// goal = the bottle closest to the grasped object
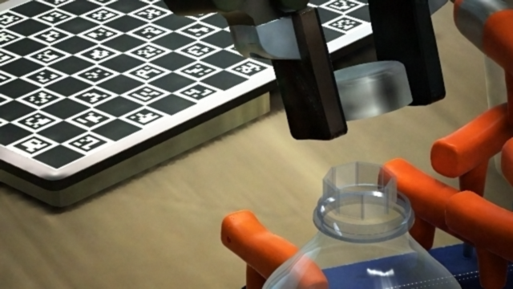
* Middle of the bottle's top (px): [360, 177]
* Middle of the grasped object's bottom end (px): [367, 109]
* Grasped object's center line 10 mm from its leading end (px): [360, 75]
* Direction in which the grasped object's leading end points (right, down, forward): [0.22, 0.96, 0.17]
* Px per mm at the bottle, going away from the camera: 1.6
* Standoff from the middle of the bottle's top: 22.9 mm
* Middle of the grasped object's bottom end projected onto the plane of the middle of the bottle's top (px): [367, 180]
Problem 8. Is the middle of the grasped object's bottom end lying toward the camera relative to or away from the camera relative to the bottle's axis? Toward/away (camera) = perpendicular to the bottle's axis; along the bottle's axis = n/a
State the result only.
Toward
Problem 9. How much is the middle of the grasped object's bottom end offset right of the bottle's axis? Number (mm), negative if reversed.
+2.1
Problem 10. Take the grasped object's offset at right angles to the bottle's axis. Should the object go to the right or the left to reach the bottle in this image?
The left
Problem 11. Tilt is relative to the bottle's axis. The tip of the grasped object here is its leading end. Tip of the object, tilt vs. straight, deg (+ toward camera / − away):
15°
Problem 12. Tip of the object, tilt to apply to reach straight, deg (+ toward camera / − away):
-15°
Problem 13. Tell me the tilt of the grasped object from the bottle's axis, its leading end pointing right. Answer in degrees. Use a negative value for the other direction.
+13
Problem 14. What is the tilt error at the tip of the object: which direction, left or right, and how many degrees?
Right, 13°
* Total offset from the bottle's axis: 2.6 mm
